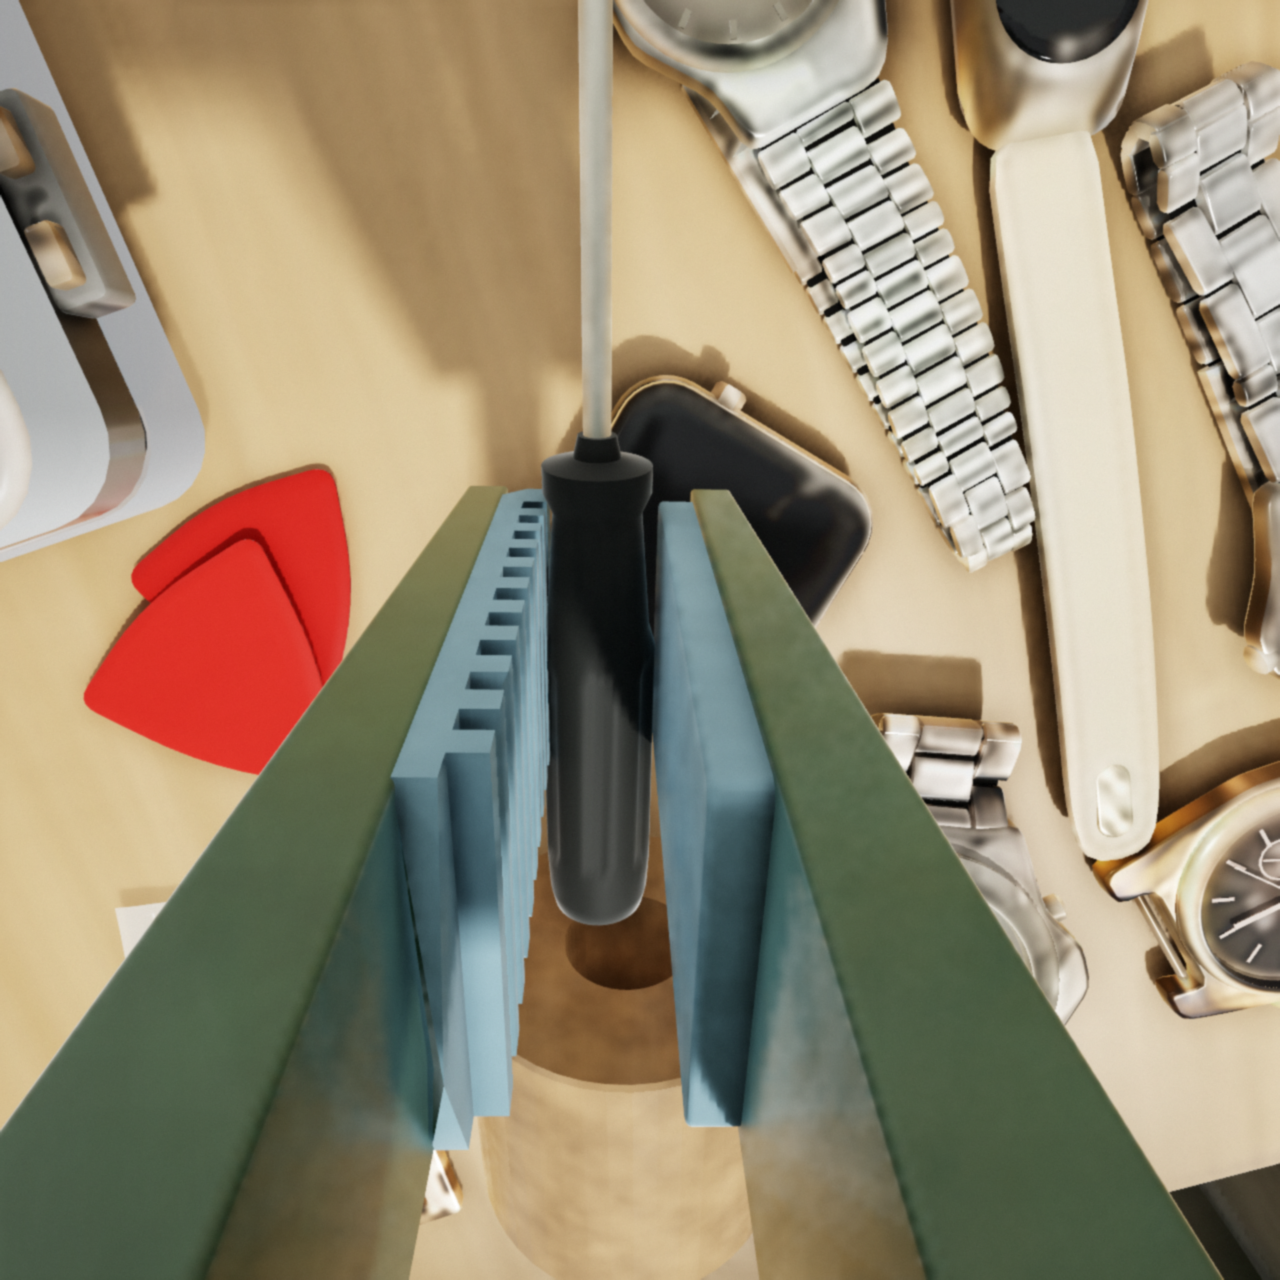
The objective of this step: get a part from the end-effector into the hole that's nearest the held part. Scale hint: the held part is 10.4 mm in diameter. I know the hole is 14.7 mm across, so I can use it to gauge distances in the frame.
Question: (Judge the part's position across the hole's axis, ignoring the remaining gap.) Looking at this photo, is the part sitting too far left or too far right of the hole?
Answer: It's sitting too far left.
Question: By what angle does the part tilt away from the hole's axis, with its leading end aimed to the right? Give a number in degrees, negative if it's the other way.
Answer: -1
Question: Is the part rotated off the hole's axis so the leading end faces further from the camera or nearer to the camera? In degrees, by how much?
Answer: Further, 1°
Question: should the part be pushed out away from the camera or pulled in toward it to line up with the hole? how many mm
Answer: pushed out away from the camera, 4.9 mm
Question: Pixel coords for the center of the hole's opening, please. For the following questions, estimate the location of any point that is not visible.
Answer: (627, 939)
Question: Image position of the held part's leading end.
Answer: (598, 900)
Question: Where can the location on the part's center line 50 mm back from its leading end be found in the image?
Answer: (596, 435)
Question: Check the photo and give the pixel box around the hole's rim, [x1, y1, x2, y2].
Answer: [564, 895, 690, 989]
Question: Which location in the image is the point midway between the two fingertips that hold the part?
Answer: (598, 613)
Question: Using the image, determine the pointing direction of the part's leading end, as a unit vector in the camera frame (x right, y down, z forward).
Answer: [-0.02, 0.89, 0.46]
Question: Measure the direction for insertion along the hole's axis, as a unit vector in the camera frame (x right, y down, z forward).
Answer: [0.00, 0.90, 0.44]
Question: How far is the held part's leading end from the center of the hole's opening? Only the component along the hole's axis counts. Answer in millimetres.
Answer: 10.6 mm
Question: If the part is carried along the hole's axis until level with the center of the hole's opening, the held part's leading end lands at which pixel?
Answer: (601, 973)
